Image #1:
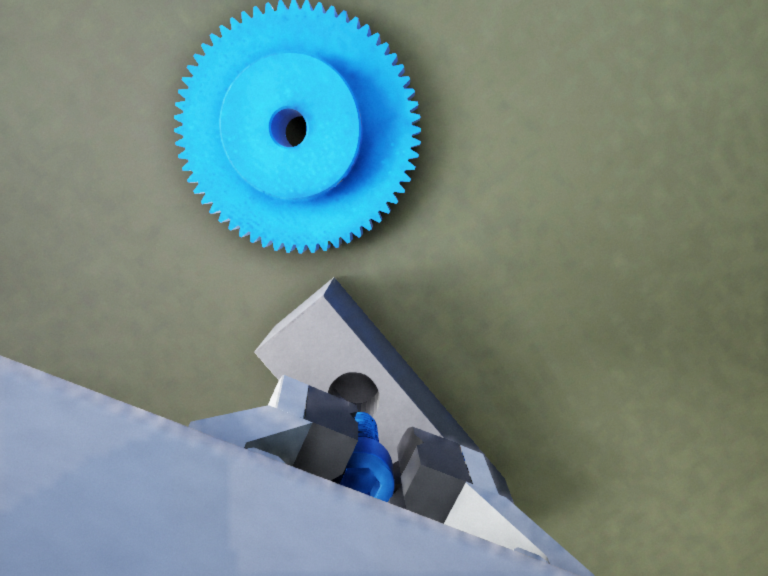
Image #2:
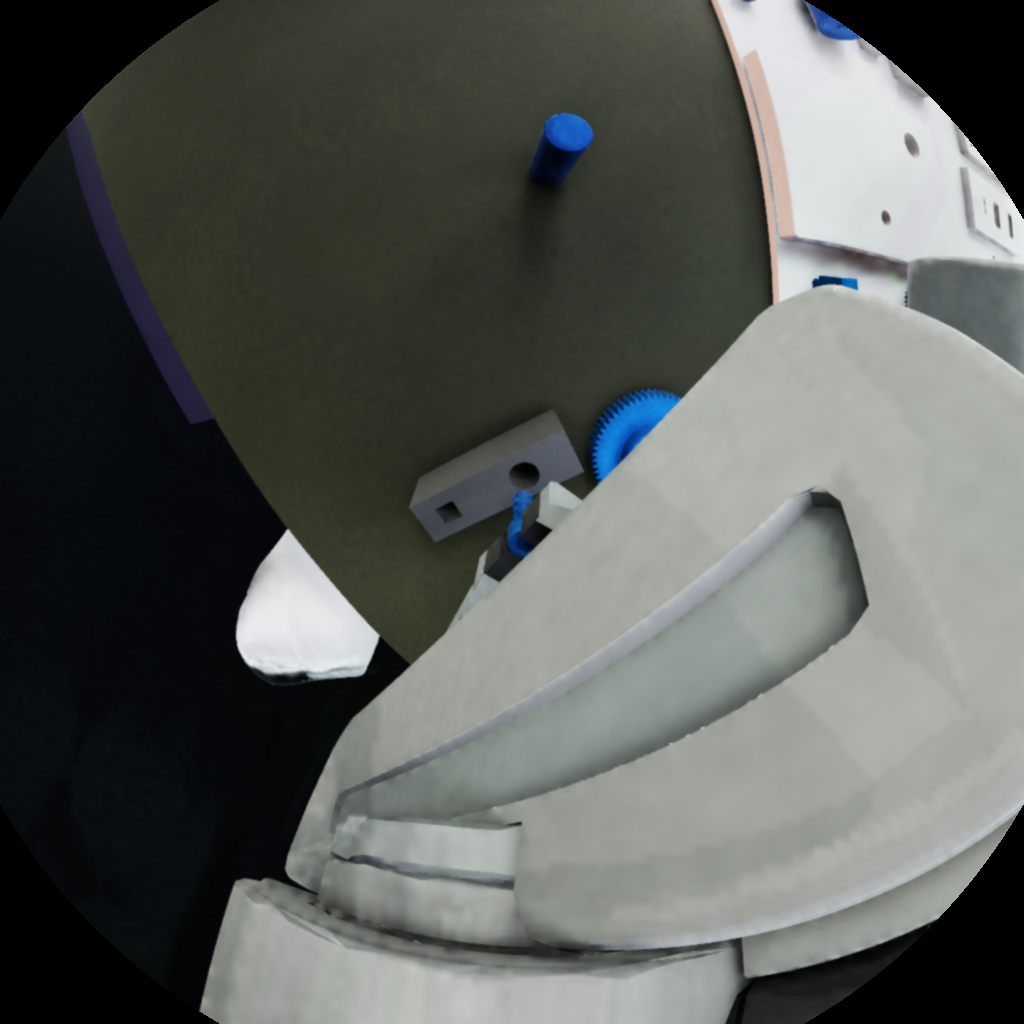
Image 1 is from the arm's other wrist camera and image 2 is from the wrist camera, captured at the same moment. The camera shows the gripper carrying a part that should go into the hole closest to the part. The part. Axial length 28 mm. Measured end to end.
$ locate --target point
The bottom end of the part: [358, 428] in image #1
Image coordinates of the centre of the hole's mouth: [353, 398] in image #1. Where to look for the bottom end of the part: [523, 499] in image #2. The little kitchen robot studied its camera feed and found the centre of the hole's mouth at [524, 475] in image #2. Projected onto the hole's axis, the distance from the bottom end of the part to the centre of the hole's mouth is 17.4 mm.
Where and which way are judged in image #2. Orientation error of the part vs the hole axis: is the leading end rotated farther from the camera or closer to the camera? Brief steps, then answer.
If it were straight, the part would be seen about 29° from end-on
It's seen about 32° from end-on
Its tail end leans 32 - 29 = 3° farther from the camera, so its leading end points closer to the camera
Answer: closer

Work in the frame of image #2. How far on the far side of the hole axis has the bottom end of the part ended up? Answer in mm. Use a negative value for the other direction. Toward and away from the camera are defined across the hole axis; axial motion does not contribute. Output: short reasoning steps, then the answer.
Image #2: leading end at [523, 499], hole at [524, 475]
Image #1: leading end at [358, 428], hole at [353, 398]
Let g be the gap along the axis, d the offset away from image #2's camera, and s the offset to the right in image #2
s ≈ -1.7 mm
In image #2 it looks 9.0 mm out along the axis: 0.44 g + 0.9 d + 0.01 s = 9.0
In image #1 it looks 6.0 mm out along the axis: 0.31 g - 0.49 d - 0.82 s = 6.0
Solving: g = 17.3 mm, d = 1.6 mm
Answer: +1.6

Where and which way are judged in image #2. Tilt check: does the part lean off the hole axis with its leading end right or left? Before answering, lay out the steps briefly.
Leading end at [523, 499]
20 mm back along its center line: [526, 530]
If it were straight, that would be at [527, 528]
The difference has a component of 2.0 px left
At about 2.91 px/mm, that's 2.0 / 2.91 = 0.7 mm
Its tail end leans asin(0.7 / 20) = 2° that way, so its leading end points right
Answer: right
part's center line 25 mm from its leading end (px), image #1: [359, 479]
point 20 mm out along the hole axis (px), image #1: [348, 427]
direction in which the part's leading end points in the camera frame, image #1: [-0.04, -0.17, 0.98]
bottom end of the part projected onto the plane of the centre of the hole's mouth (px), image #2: [520, 479]
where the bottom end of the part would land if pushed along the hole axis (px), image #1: [362, 403]

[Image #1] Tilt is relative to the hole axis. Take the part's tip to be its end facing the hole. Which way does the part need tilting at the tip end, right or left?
Right

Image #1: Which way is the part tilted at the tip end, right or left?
Left

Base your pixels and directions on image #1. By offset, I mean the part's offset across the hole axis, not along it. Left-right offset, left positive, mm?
-2.2 mm
